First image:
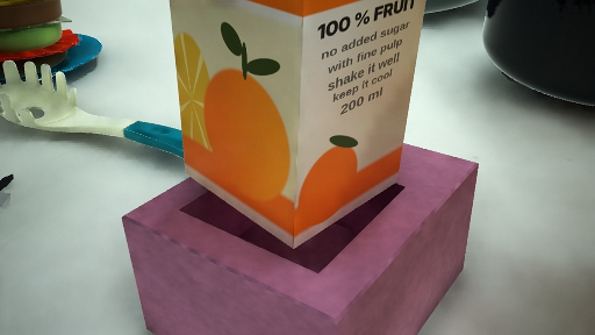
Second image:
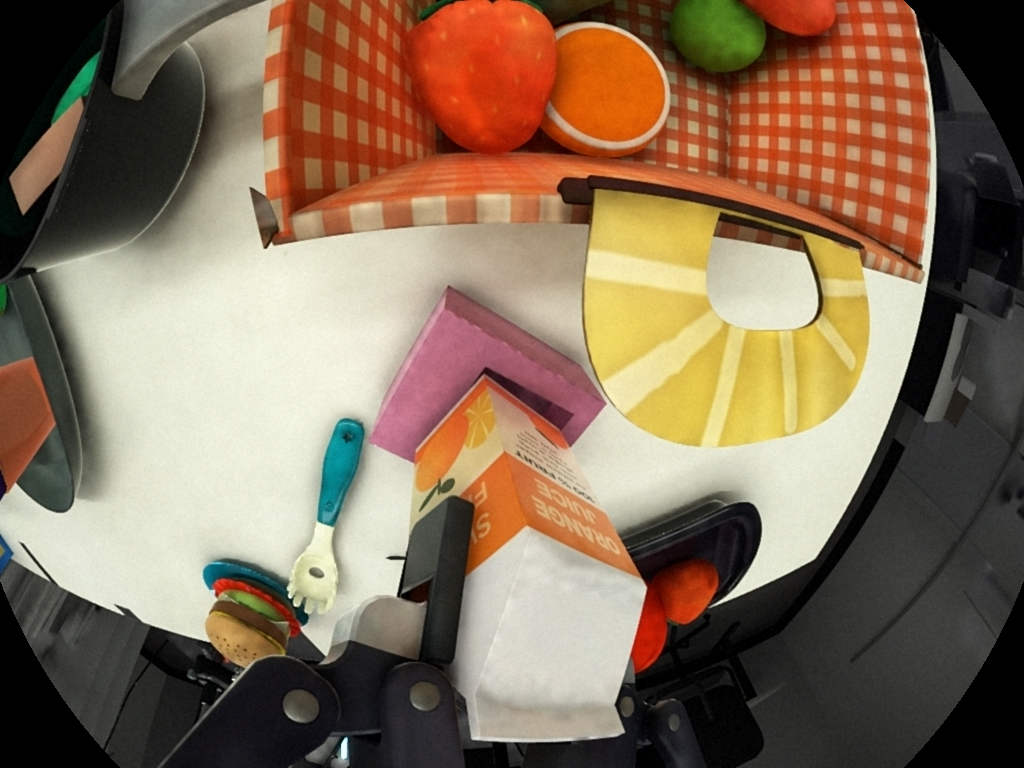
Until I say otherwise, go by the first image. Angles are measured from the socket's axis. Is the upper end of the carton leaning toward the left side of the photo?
No
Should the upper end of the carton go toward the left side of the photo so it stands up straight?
Yes
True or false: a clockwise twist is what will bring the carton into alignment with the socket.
False
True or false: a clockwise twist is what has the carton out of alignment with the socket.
True
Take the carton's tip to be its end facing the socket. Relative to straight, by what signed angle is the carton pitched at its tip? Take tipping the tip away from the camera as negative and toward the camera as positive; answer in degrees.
-3°
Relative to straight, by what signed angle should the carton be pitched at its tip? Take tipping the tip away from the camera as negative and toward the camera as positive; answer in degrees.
+3°
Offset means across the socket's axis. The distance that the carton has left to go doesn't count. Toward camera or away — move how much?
5.0 mm toward the camera.
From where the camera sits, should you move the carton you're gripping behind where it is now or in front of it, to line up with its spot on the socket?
In front
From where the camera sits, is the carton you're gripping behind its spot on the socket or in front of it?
Behind
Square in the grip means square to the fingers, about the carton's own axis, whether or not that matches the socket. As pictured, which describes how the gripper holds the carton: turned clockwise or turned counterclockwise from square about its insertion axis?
It's held turned clockwise from square.
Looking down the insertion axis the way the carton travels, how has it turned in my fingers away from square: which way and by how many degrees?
Clockwise, 6 degrees
